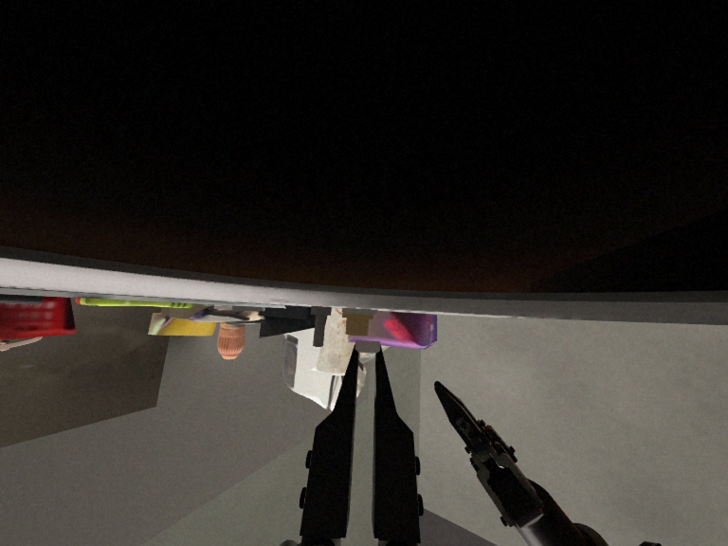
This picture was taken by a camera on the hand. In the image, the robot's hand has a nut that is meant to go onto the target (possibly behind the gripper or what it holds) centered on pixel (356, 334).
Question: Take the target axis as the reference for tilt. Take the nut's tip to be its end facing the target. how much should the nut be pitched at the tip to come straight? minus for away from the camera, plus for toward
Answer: +8.3°
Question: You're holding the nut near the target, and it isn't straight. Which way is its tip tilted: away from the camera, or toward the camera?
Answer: away
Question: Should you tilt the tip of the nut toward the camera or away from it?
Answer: toward
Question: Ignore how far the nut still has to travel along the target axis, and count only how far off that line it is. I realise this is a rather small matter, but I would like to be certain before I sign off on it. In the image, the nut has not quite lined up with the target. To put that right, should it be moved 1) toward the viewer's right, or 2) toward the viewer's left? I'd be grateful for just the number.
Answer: 2
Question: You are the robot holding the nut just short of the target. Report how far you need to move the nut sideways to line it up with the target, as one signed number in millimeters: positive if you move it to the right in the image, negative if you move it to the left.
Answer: -5 mm
